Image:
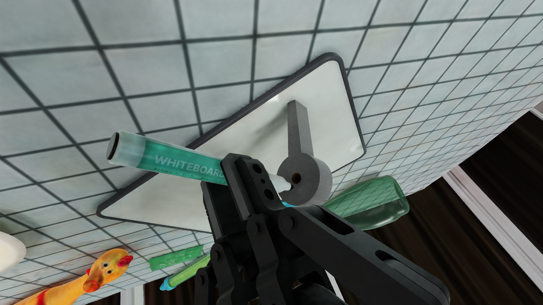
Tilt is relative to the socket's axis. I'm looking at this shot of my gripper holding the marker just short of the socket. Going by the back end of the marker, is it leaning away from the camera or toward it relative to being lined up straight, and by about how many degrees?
Away from the camera, 4°

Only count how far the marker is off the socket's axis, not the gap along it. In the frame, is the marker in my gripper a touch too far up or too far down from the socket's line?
down

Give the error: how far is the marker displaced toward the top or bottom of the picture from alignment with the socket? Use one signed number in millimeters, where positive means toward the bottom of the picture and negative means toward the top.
+7.7 mm

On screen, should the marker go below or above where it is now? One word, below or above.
above

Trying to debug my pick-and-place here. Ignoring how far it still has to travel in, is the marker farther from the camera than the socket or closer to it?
Closer

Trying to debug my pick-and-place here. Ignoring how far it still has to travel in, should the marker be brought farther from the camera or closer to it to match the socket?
Farther
